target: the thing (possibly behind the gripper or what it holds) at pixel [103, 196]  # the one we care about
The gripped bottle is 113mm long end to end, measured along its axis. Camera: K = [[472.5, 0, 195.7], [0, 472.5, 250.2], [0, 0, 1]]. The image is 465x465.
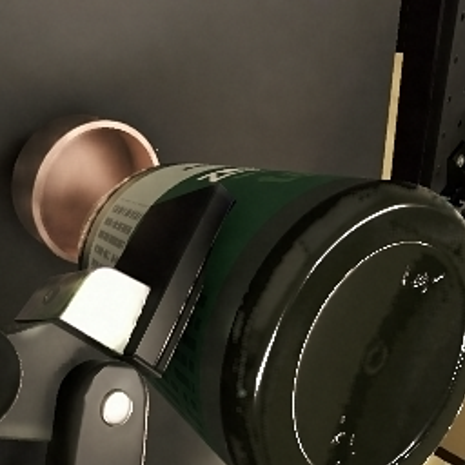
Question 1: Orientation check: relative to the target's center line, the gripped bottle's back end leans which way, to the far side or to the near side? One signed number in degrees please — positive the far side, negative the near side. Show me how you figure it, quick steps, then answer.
Leading end at [140, 245]
50 mm back along its center line: [207, 277]
If it were straight, that would be at [235, 297]
The difference has a component of 28.6 px to the near side
At about 2.04 px/mm, that's 28.6 / 2.04 = 14.0 mm
Its back end leans asin(14.0 / 50) = 16° that way, so its leading end points to the far side
=> -16

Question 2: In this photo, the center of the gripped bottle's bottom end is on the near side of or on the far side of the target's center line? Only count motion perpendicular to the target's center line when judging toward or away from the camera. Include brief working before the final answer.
Leading end at [140, 245], target at [103, 196]
Gap along the axis ≈ 8.9 mm
Pushed straight in, it lands at [126, 238]
Its miss has a component of 40.1 px to the far side
Scale that way ≈ 2.14 px/mm
Offset = 40.1 / 2.14 = 18.7 mm
=> far side

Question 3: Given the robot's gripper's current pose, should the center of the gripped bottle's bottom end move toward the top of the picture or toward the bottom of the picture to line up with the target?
up

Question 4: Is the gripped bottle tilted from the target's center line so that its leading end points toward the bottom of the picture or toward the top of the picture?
down
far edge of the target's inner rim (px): [148, 220]
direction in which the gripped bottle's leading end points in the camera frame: [-0.49, -0.19, 0.85]
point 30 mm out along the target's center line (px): [153, 219]
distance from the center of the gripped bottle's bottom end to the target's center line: 21.2 mm
